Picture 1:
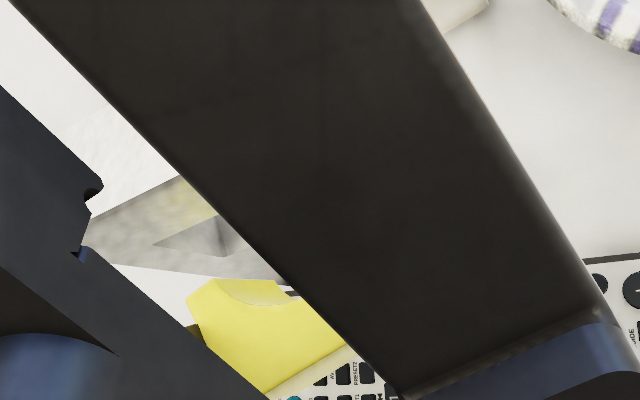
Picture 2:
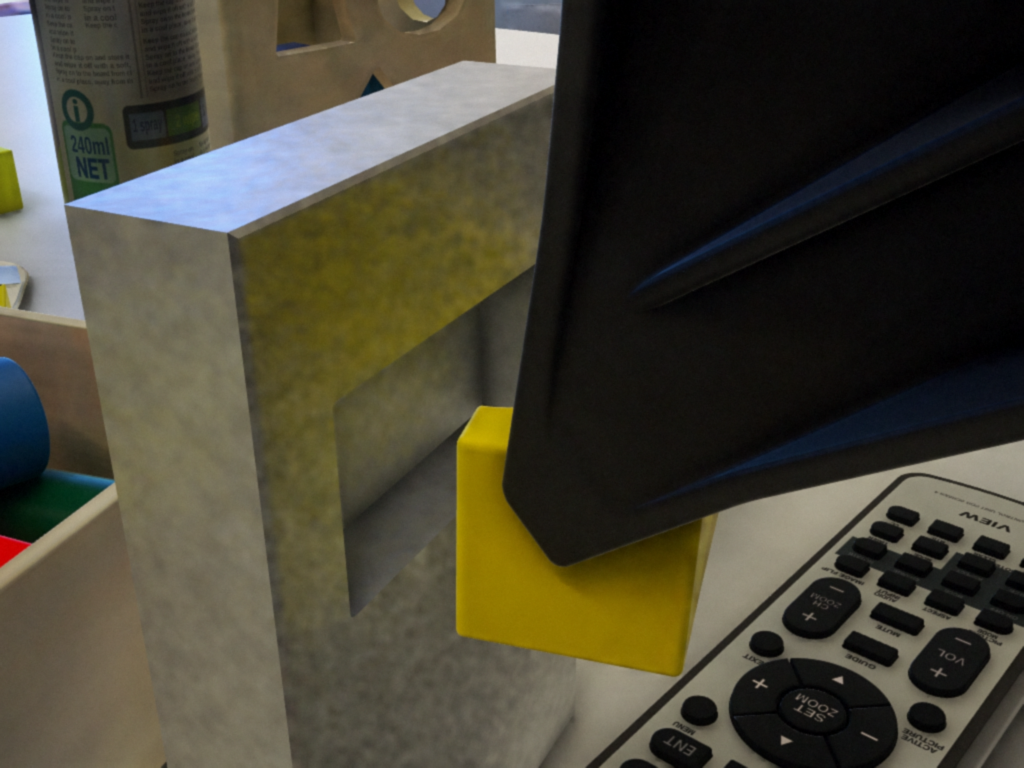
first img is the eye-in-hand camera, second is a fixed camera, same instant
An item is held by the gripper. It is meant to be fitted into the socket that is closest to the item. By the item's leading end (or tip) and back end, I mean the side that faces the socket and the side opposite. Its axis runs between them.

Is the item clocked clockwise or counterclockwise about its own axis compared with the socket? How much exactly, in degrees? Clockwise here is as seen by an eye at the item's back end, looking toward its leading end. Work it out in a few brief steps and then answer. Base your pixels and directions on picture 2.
Across its leading end, its midline runs from [514, 513] to [520, 336]
Matched to the socket, that would run from [513, 515] to [521, 335]
So it's rolled about 1° counterclockwise
So: counterclockwise, 1 degree
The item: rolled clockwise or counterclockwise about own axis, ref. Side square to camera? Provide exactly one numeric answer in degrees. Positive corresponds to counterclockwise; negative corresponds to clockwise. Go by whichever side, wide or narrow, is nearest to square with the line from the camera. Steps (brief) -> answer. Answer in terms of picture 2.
Across its leading end, its midline runs from [514, 513] to [520, 336]
Square to the camera, that would run from [500, 530] to [534, 328]
So it's rolled about 31° counterclockwise
So: 31
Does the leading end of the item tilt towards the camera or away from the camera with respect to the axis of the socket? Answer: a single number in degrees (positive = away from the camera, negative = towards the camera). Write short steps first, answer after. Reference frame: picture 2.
If it were straight, the item would be seen about 67° from end-on
It's seen about 77° from end-on
Its back end leans 77 - 67 = 10° away from the camera, so its leading end points towards the camera
So: -10
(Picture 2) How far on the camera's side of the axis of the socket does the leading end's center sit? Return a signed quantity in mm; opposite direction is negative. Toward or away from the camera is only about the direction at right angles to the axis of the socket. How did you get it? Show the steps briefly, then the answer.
Picture 2: leading end at [517, 429], socket at [461, 415]
Picture 1: leading end at [305, 237], socket at [287, 208]
Let g be the gap along the axis, d the offset away from picture 2's camera, and s the offset downward in picture 2
s ≈ 0.2 mm
In picture 2 it looks 8.4 mm out along the axis: 0.9 g + 0.44 d = 8.4
In picture 1 it looks 2.3 mm across the axis (right is positive): 0.99 d - 0.11 s = 2.3
Solving: g = 8.2 mm, d = 2.3 mm
So: -2.3
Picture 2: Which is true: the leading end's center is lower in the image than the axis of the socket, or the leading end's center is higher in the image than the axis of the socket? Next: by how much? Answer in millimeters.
lower, 0.2 mm
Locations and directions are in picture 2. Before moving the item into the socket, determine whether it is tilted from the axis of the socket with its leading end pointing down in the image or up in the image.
down
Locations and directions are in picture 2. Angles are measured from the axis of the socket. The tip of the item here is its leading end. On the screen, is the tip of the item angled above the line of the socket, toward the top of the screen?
No
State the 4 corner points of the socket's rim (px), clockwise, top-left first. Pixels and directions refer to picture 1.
[150, 245], [373, 142], [419, 173], [223, 257]
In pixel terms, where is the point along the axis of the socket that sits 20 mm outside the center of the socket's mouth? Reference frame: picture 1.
[309, 285]
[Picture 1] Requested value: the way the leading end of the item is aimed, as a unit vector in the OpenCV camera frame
[-0.45, -0.83, 0.33]
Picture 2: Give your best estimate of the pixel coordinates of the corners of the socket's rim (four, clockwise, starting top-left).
[332, 404], [551, 248], [550, 422], [350, 620]
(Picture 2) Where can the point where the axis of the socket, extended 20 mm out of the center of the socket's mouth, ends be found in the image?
[587, 443]
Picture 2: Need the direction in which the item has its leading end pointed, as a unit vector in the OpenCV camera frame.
[-0.96, -0.15, 0.23]
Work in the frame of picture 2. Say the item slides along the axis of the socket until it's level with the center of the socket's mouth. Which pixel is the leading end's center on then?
[467, 417]
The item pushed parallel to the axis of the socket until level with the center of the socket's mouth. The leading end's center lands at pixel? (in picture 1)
[296, 206]
